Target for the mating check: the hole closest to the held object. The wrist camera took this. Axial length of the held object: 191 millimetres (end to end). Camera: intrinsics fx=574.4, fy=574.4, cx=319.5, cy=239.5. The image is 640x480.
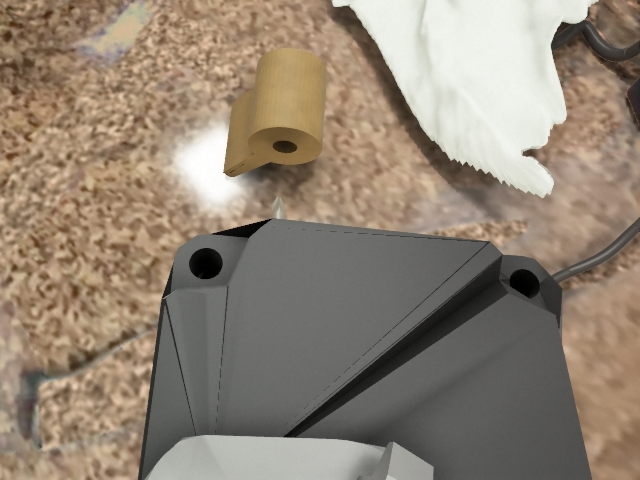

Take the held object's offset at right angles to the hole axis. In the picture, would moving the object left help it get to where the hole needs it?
No
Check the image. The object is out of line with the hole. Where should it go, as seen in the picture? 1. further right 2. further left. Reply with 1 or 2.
1
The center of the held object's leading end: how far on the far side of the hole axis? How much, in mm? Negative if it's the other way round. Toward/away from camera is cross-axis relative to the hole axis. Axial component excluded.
-4.4
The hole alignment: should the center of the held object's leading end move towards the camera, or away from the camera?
away
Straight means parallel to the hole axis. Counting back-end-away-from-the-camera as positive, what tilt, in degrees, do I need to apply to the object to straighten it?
17.2 degrees
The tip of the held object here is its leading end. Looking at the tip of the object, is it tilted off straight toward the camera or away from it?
Away
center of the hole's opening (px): [285, 147]
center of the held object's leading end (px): [278, 196]
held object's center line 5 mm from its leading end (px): [278, 206]
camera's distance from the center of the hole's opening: 24.4 cm
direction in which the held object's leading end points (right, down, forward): [-0.03, -0.79, 0.61]
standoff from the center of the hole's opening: 25.1 mm
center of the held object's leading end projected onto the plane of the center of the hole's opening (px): [283, 141]
